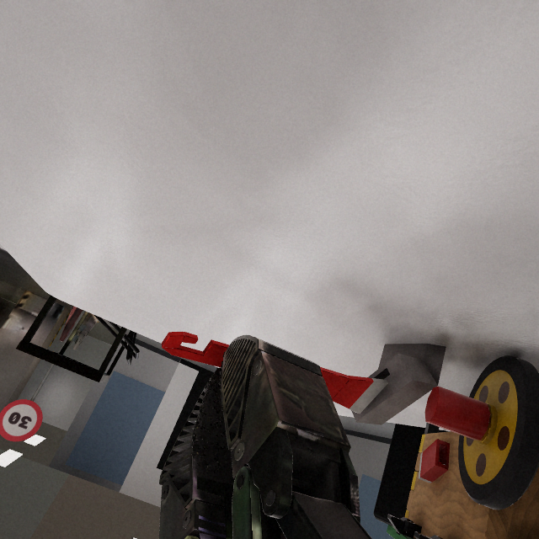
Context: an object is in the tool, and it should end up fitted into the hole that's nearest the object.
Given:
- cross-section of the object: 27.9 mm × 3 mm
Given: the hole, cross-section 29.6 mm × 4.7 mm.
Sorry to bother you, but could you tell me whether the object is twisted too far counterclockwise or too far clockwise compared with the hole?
Counterclockwise
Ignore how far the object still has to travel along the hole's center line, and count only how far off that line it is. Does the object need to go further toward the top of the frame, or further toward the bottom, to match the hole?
Further toward the top
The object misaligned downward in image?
Yes
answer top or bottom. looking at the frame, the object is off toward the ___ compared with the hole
bottom
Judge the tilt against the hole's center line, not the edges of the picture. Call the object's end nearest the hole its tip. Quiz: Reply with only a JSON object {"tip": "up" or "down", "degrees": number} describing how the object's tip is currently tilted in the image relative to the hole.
{"tip": "down", "degrees": 4}
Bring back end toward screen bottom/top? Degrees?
Toward screen bottom, 4°
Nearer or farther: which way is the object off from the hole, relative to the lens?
Nearer
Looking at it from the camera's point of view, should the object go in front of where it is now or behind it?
behind
